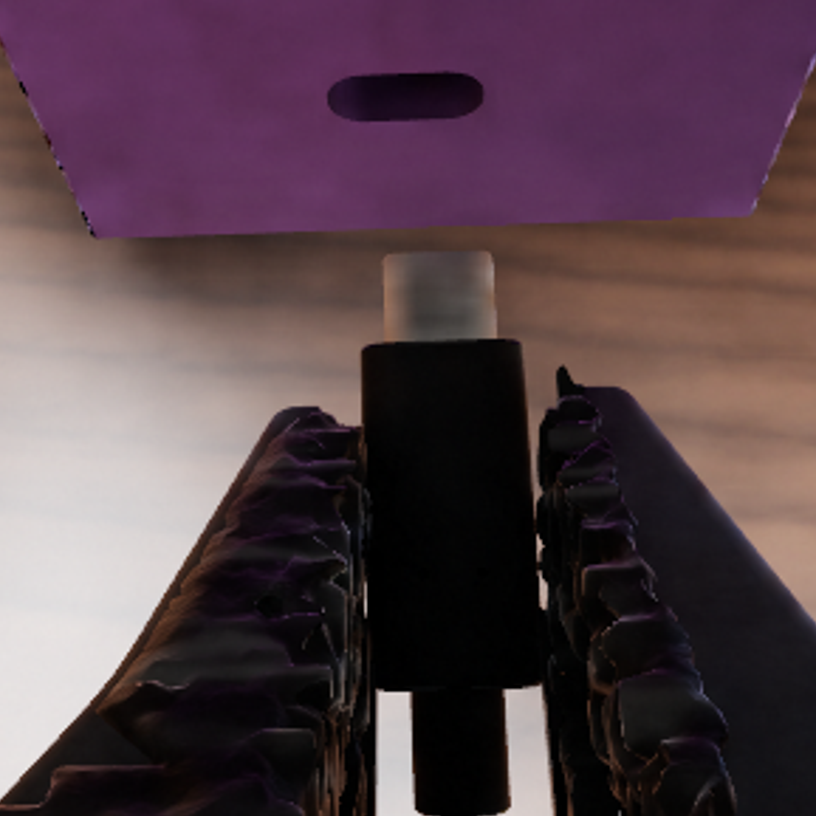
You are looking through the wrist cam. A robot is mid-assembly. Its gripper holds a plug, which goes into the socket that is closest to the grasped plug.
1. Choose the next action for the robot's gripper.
Tilt the plug's tail end 14.7° closer to the camera, pivoting on its leading end. Move the plug 2 mm left and 2 mm farther from the camera. Then push it straight in.
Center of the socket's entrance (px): (405, 97)
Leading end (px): (437, 254)
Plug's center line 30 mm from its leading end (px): (457, 698)
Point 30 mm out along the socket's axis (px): (419, 460)
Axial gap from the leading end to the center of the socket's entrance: 15 mm
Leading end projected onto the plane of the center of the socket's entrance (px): (428, 84)
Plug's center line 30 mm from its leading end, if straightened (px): (459, 696)
